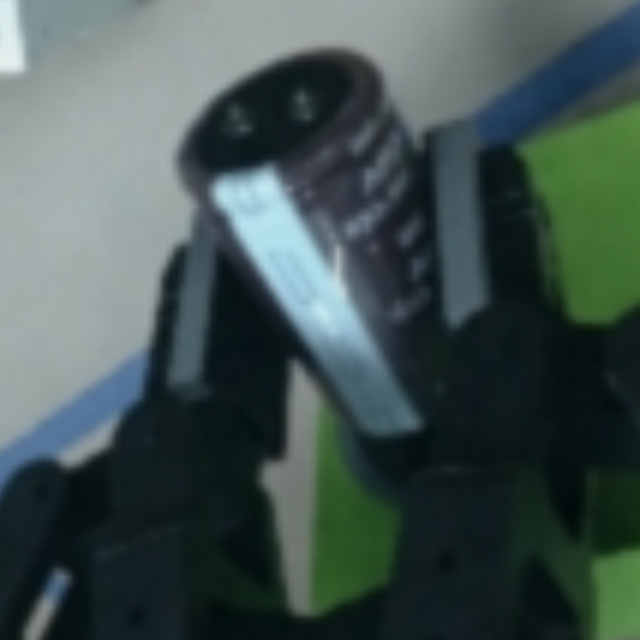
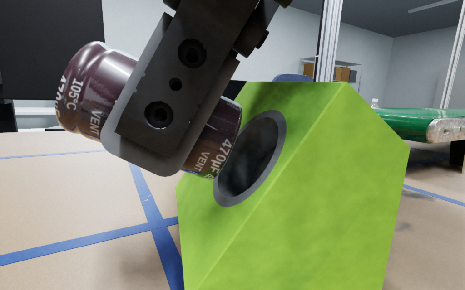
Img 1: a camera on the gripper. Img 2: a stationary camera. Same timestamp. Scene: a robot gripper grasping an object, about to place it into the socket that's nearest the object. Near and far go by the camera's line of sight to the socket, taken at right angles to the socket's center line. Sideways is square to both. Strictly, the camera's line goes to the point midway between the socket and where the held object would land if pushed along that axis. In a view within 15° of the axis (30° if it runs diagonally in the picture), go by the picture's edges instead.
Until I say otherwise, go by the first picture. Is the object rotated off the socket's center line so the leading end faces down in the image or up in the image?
Down
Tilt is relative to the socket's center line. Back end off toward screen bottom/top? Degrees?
Toward screen top, 13°
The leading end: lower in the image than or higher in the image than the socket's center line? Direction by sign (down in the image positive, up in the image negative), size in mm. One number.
0.3
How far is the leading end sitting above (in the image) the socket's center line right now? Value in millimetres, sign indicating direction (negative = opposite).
-0.3
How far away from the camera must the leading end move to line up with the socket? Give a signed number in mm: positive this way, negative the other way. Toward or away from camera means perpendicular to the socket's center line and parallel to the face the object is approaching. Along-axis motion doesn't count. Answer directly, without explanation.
0.0
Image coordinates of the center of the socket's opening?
(444, 387)
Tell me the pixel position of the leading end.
(413, 361)
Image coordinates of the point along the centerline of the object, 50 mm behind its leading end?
(273, 115)
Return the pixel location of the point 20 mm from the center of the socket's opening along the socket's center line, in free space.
(381, 329)
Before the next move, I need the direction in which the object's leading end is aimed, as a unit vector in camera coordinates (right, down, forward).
[0.38, 0.71, 0.59]
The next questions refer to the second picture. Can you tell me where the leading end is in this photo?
(225, 142)
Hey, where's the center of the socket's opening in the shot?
(244, 155)
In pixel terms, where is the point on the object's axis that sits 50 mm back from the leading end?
(85, 86)
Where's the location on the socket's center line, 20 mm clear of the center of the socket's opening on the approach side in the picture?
(203, 128)
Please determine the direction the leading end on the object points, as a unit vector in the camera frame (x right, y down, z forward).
[0.90, 0.36, 0.23]
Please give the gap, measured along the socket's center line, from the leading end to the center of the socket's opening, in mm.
9.9 mm
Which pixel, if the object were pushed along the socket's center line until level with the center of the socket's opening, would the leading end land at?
(245, 155)
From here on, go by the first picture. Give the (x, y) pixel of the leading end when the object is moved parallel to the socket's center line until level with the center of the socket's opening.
(443, 388)
